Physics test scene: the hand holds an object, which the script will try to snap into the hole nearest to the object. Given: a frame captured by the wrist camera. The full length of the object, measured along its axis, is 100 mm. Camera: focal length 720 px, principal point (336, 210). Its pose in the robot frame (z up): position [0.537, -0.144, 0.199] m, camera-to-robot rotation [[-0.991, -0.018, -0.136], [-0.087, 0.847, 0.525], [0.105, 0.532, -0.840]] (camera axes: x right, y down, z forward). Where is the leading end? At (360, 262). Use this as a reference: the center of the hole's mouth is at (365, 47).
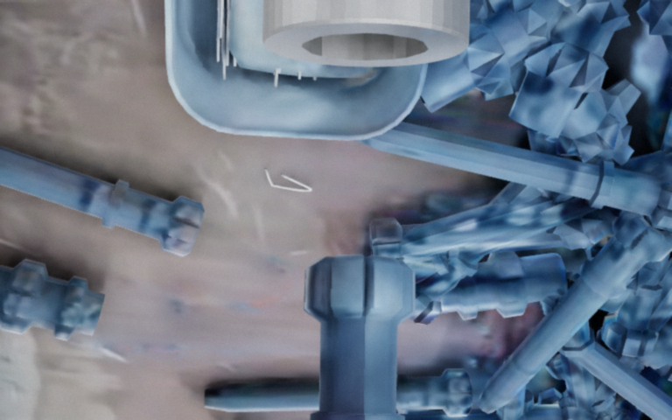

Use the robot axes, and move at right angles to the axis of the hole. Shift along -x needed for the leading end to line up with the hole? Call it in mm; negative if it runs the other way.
+0.1

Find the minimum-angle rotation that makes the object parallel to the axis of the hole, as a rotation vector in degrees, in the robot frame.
[-15, -1, 2]

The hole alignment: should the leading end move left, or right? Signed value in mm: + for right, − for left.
0.0

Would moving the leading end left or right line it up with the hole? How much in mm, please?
0.0 mm

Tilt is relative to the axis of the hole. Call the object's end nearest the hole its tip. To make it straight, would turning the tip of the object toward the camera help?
Yes

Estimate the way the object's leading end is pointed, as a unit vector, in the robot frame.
[-0.05, -0.69, -0.72]
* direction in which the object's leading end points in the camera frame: [0.03, -0.97, 0.25]
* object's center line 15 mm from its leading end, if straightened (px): (358, 353)
